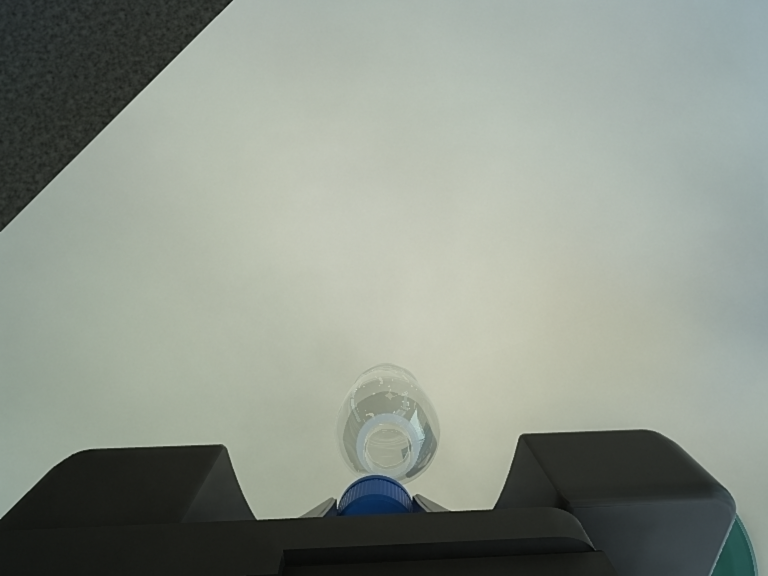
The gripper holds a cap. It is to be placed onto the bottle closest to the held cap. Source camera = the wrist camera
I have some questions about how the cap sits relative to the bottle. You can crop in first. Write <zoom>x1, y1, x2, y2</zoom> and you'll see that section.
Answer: <zoom>280, 346, 510, 576</zoom>
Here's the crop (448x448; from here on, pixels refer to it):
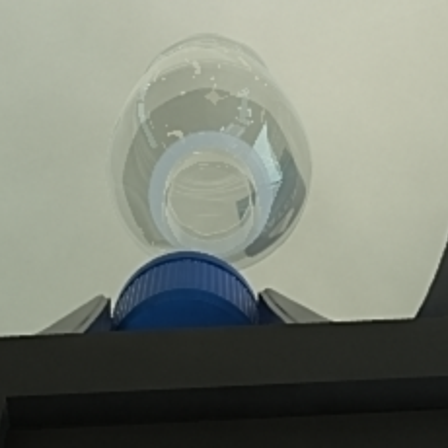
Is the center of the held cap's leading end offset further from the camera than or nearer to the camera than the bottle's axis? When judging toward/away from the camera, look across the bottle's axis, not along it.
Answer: Further
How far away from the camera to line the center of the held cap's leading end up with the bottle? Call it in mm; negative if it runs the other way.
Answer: -12.7
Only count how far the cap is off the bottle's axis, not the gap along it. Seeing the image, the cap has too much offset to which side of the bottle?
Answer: The left
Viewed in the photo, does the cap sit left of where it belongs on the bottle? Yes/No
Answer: Yes
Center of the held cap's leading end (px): (186, 326)
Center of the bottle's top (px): (211, 211)
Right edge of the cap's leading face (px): (261, 326)
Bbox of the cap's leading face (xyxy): [111, 250, 261, 403]
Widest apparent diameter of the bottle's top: 103 px
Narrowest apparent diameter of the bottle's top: 97 px
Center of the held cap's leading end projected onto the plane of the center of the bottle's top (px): (188, 266)
